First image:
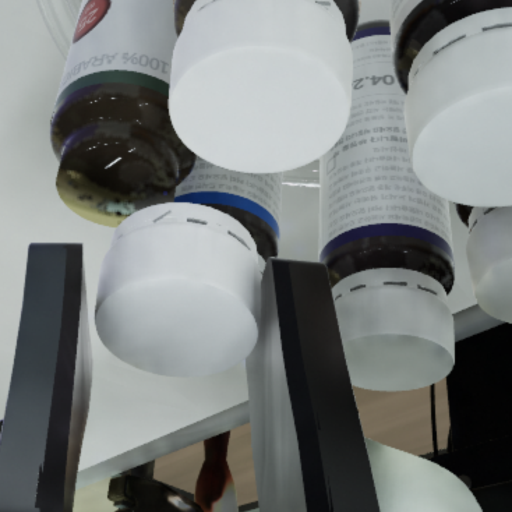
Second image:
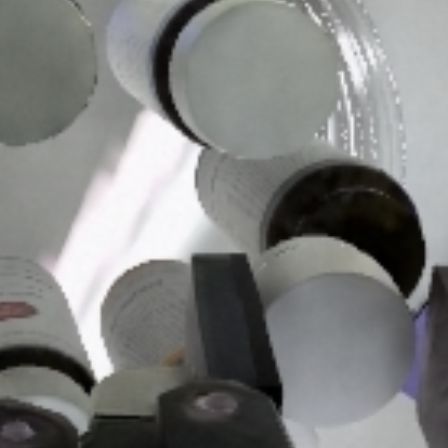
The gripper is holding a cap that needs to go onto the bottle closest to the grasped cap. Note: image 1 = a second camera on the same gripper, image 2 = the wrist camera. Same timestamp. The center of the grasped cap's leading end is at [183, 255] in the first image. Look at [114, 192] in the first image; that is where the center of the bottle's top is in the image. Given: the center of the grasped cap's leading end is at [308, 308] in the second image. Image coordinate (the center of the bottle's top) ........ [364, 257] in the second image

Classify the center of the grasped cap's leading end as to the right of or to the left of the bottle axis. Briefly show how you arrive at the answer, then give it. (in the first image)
Leading end at [183, 255], bottle at [114, 192]
Gap along the axis ≈ 12.5 mm
Pushed straight on, it lands at [191, 185]
Its miss has a component of 75.0 px to the right
Scale that way ≈ 6.67 px/mm
Offset = 75.0 / 6.67 = 11.2 mm
Final answer: right
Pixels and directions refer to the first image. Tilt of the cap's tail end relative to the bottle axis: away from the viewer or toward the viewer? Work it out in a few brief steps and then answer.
If it were straight, the cap would be seen about 55° from end-on
It's seen about 48° from end-on
Its tail end leans 55 - 48 = 7° toward the viewer, so its leading end points away from the viewer
Final answer: toward
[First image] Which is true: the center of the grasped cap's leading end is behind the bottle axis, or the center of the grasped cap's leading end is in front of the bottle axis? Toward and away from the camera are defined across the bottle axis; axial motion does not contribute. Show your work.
The first image: leading end at [183, 255], bottle at [114, 192]
The second image: leading end at [308, 308], bottle at [364, 257]
Let g be the gap along the axis, d the offset away from the first image's camera, and s the offset to the right in the first image
s ≈ 11.2 mm
In the first image it looks 6.8 mm out along the axis: 0.78 g + 0.62 d - 0.04 s = 6.8
In the second image it looks 9.8 mm across the axis (down is positive): -0.83 d + 0.55 s = 9.8
Solving: g = 12.8 mm, d = -4.4 mm
Final answer: in front
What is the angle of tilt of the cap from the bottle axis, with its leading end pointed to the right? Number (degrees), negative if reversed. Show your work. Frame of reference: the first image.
Leading end at [183, 255]
10 mm back along its center line: [177, 311]
If it were straight, that would be at [175, 316]
The difference has a component of 1.0 px to the right
At about 7.59 px/mm, that's 1.0 / 7.59 = 0.1 mm
Its tail end leans asin(0.1 / 10) = 1° that way, so its leading end points to the left
Final answer: -1
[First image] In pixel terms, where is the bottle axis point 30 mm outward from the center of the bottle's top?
[81, 368]
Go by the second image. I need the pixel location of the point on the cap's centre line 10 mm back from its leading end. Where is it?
[327, 340]
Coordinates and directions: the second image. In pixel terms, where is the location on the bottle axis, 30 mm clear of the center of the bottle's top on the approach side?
[440, 313]
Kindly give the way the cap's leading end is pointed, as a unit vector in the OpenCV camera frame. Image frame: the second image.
[-0.11, -0.30, 0.95]
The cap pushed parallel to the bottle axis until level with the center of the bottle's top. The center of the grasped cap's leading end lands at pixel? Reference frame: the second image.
[284, 285]
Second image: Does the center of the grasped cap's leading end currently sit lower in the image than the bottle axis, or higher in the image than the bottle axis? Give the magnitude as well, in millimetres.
3.7 mm lower
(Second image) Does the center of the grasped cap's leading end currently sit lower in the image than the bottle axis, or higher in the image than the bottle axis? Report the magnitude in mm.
3.7 mm lower
